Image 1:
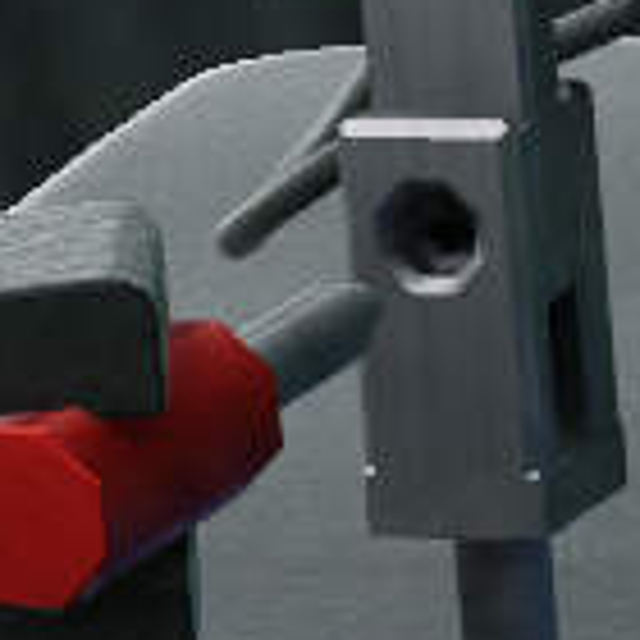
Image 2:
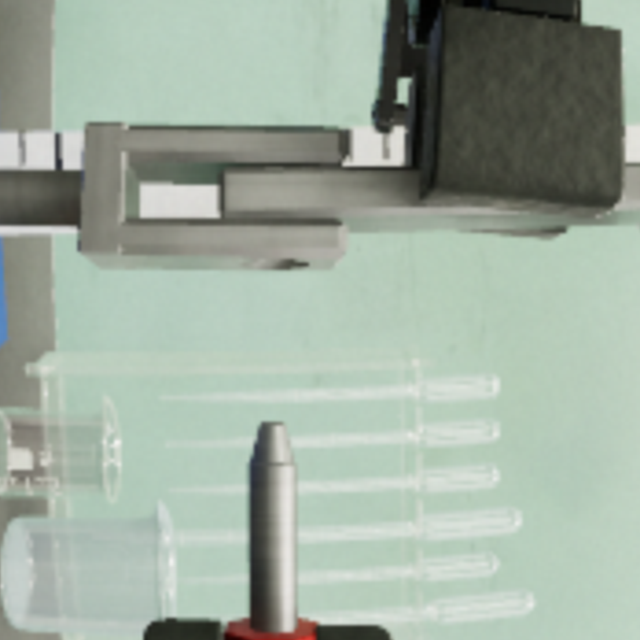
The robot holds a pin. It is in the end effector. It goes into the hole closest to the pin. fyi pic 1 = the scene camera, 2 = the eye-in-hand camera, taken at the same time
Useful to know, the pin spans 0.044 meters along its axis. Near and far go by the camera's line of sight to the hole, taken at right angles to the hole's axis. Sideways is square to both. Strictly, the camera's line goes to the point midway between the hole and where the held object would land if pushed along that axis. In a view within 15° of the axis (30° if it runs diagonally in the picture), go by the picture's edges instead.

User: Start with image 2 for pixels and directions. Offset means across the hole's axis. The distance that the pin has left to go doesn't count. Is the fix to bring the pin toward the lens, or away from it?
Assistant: Toward the lens, 3.2 mm.
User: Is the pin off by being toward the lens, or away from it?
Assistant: Away from the lens, 3.2 mm.
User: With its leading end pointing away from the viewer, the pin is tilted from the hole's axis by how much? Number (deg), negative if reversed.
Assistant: -1
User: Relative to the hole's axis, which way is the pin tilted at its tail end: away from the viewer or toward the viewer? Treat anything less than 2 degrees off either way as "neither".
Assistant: neither
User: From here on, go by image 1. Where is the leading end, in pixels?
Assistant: (363, 306)
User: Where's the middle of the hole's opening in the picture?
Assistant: (430, 236)
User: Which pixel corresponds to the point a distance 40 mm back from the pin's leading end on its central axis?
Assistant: (52, 499)
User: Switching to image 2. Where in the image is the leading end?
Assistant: (272, 421)
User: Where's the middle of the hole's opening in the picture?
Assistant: (274, 263)
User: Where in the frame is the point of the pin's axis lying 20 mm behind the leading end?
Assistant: (273, 611)
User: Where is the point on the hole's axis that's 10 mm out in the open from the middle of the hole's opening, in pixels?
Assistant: (274, 363)
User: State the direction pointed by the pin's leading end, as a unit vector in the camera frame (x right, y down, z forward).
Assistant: [0.00, -0.97, 0.25]
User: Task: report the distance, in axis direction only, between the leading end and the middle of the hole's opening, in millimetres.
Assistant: 15.9 mm
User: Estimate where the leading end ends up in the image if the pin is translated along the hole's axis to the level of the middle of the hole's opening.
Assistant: (272, 267)
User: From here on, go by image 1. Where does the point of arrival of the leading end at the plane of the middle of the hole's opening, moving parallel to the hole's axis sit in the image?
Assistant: (478, 240)
